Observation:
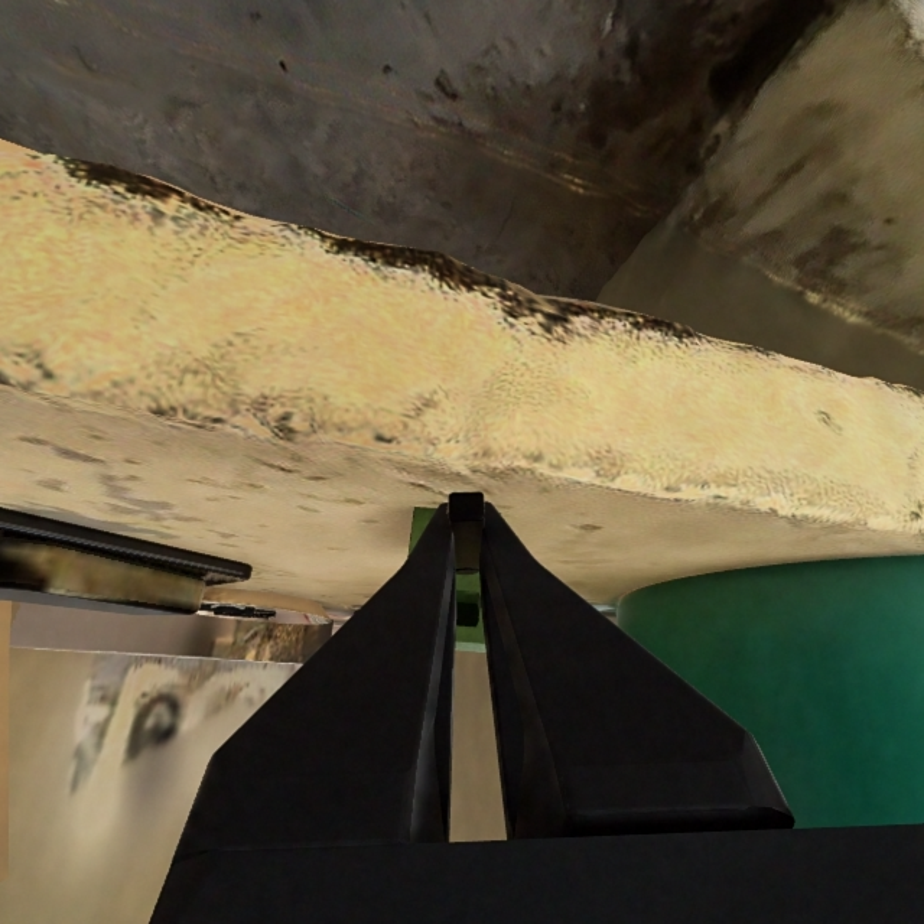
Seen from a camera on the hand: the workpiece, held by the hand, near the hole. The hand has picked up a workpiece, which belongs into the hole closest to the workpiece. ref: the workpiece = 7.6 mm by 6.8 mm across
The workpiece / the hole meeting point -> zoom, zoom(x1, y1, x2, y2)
zoom(370, 490, 530, 650)
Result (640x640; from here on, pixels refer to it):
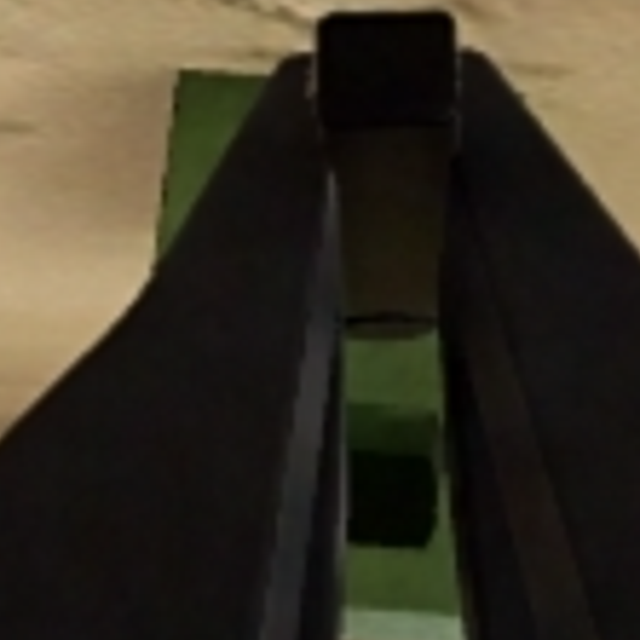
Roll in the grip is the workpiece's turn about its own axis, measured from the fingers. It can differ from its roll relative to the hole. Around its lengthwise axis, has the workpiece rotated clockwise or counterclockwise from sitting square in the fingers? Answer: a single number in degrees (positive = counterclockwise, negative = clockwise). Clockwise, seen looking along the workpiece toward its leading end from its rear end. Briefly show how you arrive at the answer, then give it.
Across its leading end, its midline runs from (343, 295) to (443, 292)
Square in the fingers, that would run from (343, 295) to (443, 292)
So it's rolled about 0°
Answer: 0
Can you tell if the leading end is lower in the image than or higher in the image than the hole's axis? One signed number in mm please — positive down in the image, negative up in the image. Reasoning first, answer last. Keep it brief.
Leading end at (393, 294), hole at (367, 472)
Gap along the axis ≈ 32.0 mm
Pushed straight in, it lands at (394, 379)
Its miss has a component of 93.6 px up in the image
Scale that way ≈ 12.22 px/mm
Offset = 93.6 / 12.22 = 7.7 mm
Answer: -7.7
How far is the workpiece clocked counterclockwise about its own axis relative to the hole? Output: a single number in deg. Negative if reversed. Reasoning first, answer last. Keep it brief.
Across its leading end, its midline runs from (343, 295) to (443, 292)
Matched to the hole, that would run from (343, 290) to (443, 297)
So it's rolled about 6° counterclockwise
Answer: 6
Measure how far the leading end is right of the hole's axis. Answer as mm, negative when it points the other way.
2.3
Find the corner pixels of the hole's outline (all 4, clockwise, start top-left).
(300, 396), (445, 408), (436, 551), (286, 539)
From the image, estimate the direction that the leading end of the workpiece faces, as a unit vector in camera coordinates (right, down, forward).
[0.02, 0.43, 0.90]
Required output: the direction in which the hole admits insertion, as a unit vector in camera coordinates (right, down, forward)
[0.01, 0.42, 0.91]
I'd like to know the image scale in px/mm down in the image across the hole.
12.5
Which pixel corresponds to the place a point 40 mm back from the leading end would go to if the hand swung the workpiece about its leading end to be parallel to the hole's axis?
(391, 115)
